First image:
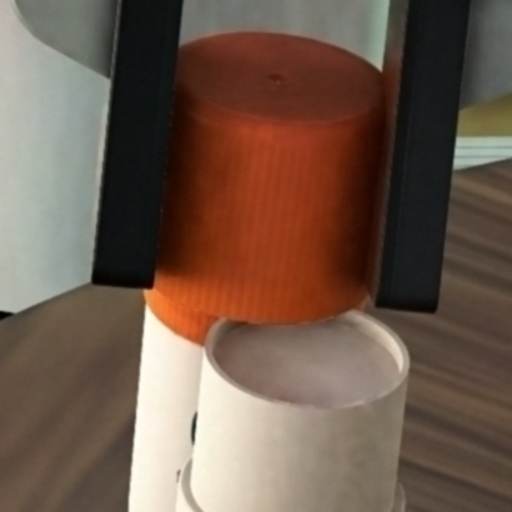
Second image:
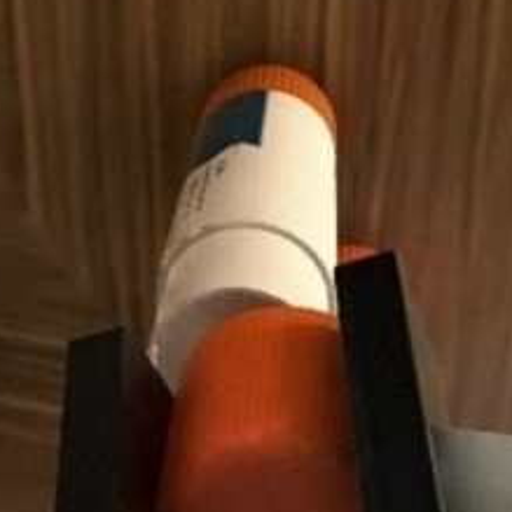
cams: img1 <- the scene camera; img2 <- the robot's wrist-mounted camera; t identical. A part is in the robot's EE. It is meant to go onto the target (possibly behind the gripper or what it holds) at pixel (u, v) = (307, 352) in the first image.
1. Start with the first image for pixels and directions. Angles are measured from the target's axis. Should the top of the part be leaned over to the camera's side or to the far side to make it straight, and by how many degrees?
To the camera's side, 4 degrees.

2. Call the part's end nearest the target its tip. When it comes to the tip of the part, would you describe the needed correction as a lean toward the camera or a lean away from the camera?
Away

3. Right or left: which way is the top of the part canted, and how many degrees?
Right, 2 degrees

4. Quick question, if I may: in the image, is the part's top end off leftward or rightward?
It is off 2° rightward.

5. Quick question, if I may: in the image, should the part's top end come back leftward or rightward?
It should come back 2° leftward.

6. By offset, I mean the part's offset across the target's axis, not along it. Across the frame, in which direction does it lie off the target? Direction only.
left

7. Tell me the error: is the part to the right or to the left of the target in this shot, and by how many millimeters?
To the left, 7 millimeters
